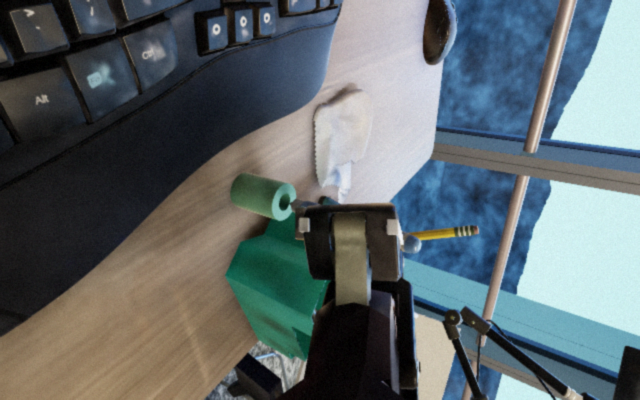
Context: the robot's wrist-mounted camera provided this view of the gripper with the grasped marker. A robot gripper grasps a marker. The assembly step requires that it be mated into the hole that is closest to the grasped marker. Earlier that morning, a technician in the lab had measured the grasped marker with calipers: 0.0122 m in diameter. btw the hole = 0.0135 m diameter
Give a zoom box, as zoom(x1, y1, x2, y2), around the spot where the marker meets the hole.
zoom(230, 160, 330, 260)
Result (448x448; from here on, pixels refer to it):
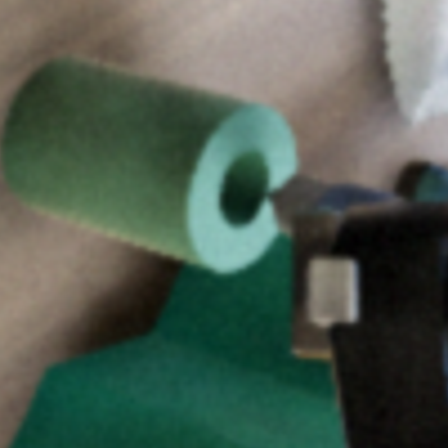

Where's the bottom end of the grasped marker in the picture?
[270, 195]

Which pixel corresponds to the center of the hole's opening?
[244, 189]

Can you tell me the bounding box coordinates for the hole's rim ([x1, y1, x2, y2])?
[219, 150, 269, 227]

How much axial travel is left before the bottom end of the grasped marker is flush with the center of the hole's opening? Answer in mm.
7 mm

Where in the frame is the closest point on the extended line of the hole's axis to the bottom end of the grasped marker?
[275, 198]

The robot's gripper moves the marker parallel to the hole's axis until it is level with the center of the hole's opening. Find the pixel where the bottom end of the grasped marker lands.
[239, 186]

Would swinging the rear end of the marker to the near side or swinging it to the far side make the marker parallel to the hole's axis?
far side

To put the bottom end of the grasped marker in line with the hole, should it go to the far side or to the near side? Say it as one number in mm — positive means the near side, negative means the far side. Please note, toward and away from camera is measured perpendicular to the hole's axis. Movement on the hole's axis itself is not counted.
-2

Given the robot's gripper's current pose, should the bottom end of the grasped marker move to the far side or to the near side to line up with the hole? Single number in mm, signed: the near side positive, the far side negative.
-2

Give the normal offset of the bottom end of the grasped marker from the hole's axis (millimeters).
2 mm

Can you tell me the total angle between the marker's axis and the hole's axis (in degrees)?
11 degrees
